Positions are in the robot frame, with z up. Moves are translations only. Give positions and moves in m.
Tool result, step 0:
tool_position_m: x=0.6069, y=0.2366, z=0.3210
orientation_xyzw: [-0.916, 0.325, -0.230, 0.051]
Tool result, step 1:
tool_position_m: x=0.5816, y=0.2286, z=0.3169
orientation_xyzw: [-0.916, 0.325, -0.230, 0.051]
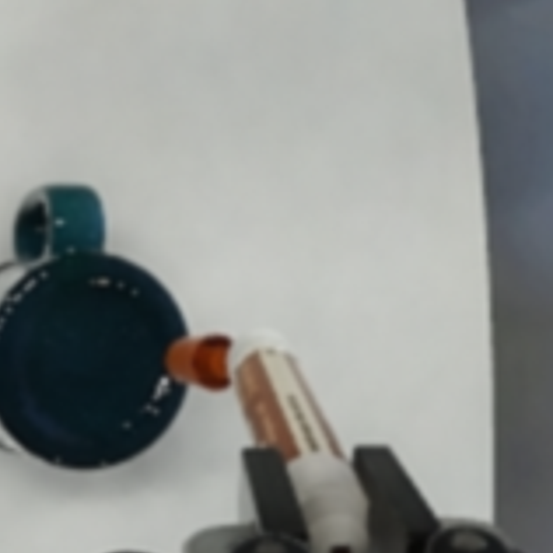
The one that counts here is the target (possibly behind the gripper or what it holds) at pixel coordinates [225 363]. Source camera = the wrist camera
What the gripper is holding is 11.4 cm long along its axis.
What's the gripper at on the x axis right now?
0.5816 m
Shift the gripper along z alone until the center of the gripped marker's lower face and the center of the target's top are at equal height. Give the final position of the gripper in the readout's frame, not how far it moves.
x=0.5816, y=0.2286, z=0.2830
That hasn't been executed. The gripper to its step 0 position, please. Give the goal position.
x=0.6069, y=0.2366, z=0.3210
